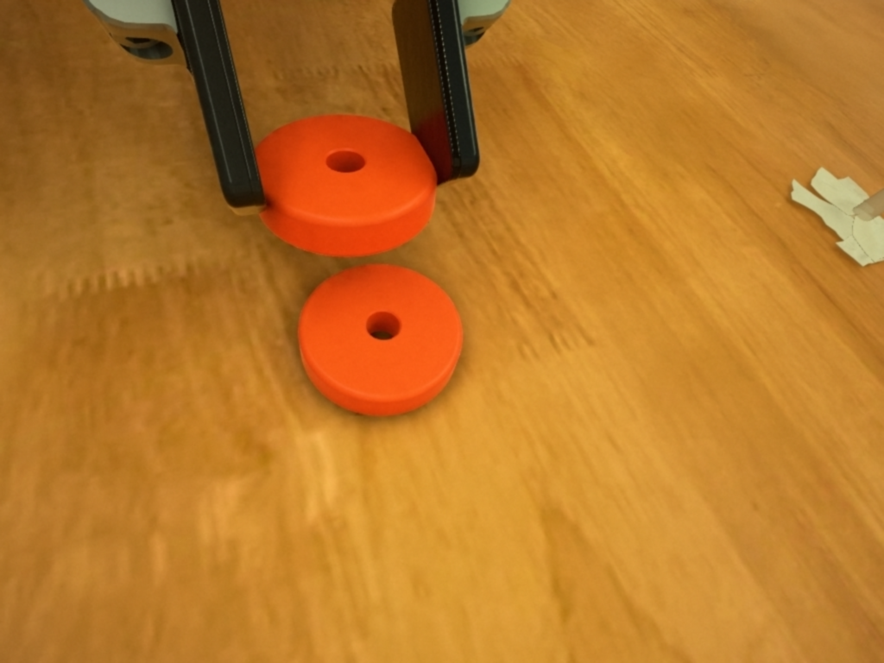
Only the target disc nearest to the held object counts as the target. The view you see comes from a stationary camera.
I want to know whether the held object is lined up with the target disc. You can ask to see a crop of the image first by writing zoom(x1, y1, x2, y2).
zoom(130, 10, 580, 460)
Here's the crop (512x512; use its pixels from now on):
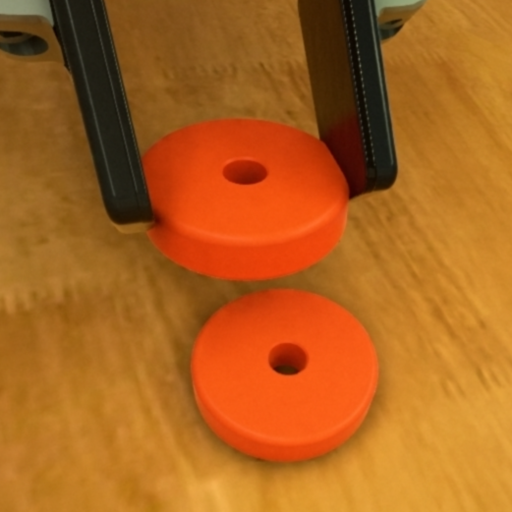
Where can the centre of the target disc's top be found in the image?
x=287, y=357
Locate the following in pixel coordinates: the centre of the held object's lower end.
x=247, y=215
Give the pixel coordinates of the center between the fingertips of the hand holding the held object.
x=257, y=215
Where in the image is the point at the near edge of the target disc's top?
x=285, y=443
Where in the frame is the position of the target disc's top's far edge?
x=289, y=285
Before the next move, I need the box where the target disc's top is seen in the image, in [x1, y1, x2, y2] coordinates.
[192, 286, 378, 442]
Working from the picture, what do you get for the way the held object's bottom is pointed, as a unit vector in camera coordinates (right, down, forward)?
[-0.10, 0.61, 0.78]
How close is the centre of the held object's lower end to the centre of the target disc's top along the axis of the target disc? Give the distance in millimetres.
18.1 mm
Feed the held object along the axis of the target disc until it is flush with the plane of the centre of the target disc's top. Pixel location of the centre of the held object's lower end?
x=247, y=278
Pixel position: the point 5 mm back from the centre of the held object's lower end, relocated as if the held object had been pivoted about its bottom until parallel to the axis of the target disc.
x=247, y=194
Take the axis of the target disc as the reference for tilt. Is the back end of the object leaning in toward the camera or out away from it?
away
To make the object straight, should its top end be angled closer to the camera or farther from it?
It should be angled closer to the camera.
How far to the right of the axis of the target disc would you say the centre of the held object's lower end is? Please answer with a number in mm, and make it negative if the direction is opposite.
-9.1
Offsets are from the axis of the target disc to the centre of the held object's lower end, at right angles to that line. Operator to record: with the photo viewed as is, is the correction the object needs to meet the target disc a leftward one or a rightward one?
Rightward
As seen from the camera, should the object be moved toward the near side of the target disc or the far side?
near
